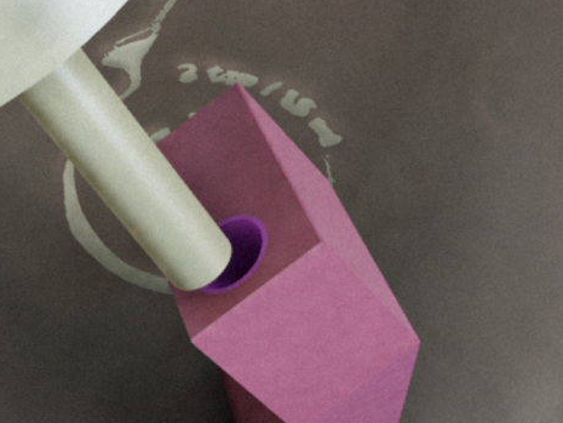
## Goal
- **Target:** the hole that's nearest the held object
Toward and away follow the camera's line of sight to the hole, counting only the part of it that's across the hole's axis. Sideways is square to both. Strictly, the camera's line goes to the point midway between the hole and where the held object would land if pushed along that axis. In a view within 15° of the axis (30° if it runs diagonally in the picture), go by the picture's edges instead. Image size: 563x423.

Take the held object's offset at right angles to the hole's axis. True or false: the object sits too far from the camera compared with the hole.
False
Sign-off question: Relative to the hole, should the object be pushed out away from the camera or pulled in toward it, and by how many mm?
Out away from the camera, 2 mm
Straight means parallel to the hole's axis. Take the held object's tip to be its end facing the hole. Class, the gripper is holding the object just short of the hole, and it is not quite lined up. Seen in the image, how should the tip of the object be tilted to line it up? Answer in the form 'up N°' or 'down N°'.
up 7°
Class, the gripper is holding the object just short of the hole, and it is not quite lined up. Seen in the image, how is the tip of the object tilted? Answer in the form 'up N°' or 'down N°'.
down 7°
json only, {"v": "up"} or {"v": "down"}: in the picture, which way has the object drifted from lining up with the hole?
{"v": "down"}
